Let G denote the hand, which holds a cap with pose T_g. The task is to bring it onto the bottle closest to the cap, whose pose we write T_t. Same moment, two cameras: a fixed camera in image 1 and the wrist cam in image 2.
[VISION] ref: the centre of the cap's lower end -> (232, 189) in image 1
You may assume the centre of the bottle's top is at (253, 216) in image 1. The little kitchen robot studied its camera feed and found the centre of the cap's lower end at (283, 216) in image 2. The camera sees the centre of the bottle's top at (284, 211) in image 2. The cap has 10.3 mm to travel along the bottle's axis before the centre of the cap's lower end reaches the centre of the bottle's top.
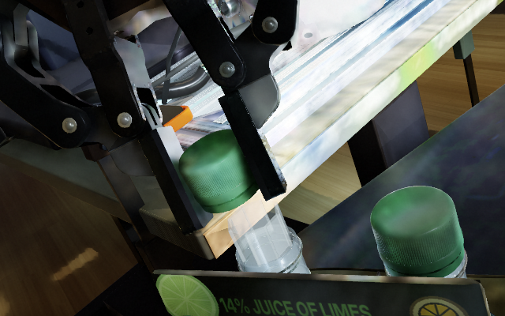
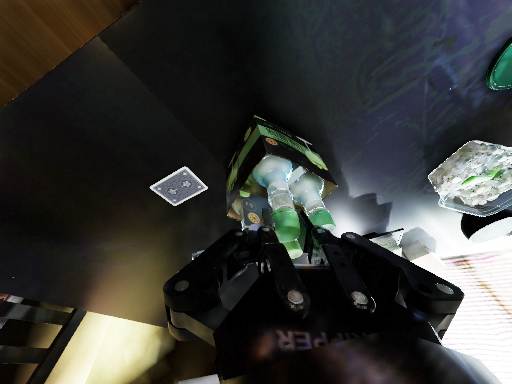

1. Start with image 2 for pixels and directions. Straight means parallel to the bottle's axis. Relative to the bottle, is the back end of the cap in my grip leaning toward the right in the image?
No

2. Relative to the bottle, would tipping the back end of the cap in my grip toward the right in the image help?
Yes

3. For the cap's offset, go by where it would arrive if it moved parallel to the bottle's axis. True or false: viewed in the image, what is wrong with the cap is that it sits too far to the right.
False

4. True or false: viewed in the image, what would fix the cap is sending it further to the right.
True

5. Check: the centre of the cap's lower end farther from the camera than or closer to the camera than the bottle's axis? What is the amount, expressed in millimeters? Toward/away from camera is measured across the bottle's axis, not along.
6 mm closer

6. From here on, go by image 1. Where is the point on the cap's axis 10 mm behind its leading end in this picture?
(219, 168)

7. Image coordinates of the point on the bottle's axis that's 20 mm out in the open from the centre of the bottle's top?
(233, 171)

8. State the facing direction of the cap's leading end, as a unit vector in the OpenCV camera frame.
[0.43, 0.77, 0.47]

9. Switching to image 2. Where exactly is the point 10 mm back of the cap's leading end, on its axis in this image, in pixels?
(284, 226)

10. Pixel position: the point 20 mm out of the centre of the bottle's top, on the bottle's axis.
(289, 229)

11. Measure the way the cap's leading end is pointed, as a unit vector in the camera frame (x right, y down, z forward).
[0.00, -0.70, 0.72]

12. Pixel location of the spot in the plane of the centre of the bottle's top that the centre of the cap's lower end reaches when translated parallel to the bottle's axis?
(281, 208)

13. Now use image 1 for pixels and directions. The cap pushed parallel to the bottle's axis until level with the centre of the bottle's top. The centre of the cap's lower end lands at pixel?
(242, 212)
